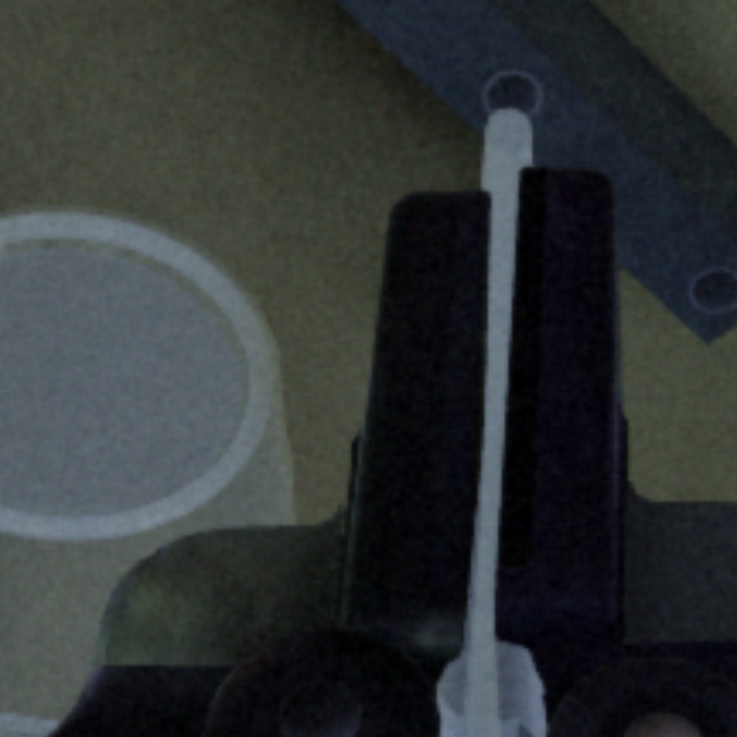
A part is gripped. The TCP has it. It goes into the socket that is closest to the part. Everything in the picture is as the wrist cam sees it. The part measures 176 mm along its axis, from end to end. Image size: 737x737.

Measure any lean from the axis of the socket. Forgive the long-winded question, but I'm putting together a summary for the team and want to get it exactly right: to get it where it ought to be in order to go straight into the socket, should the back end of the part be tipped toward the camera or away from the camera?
Away

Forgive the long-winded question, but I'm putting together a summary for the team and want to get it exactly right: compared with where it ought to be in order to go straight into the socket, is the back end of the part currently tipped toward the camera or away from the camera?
Toward

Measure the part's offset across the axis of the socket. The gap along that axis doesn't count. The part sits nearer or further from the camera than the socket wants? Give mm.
Further, 4 mm.

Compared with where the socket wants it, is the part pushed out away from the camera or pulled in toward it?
Pushed out

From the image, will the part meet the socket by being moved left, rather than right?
No

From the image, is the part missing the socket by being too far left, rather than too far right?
Yes

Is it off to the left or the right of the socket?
left
